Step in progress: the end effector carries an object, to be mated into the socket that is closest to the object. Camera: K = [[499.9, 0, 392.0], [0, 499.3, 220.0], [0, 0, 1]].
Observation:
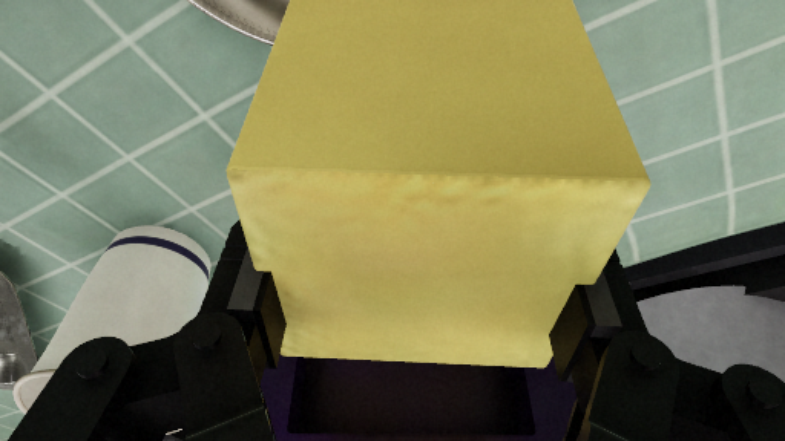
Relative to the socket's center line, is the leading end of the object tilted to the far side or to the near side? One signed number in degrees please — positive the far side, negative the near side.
1.3

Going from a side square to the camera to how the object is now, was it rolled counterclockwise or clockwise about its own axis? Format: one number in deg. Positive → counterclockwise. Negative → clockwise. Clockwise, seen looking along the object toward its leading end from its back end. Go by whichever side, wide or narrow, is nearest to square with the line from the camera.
4.0

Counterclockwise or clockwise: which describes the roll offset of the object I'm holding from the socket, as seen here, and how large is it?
Clockwise, 2.0°.

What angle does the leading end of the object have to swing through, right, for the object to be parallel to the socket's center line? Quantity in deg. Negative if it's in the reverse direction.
0.7

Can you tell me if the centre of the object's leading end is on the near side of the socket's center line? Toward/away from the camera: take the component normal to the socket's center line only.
No

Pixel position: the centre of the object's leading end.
(414, 261)

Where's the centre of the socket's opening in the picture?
(409, 329)

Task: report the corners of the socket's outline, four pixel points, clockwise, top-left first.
(312, 249), (502, 251), (536, 435), (286, 433)

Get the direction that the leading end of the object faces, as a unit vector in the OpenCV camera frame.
[-0.03, 0.66, 0.75]

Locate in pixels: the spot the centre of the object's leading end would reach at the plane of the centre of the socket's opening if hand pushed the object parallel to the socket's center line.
(410, 306)

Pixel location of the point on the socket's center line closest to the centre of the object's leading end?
(412, 286)
